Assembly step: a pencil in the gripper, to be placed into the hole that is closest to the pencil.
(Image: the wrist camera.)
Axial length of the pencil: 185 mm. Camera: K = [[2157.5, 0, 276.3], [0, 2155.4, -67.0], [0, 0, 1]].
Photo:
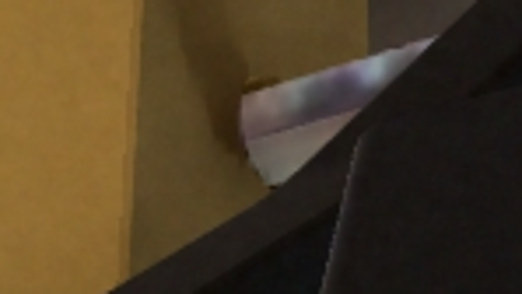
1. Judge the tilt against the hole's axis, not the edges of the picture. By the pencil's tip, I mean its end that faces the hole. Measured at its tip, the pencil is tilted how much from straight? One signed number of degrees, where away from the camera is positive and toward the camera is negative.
-9°

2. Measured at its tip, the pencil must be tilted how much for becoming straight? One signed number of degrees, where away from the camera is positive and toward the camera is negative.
+9°

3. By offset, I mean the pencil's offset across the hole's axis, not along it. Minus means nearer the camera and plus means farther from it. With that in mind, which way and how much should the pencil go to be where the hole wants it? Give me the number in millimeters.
+4.7 mm

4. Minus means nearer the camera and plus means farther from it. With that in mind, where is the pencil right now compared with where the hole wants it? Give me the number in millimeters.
-4.7 mm
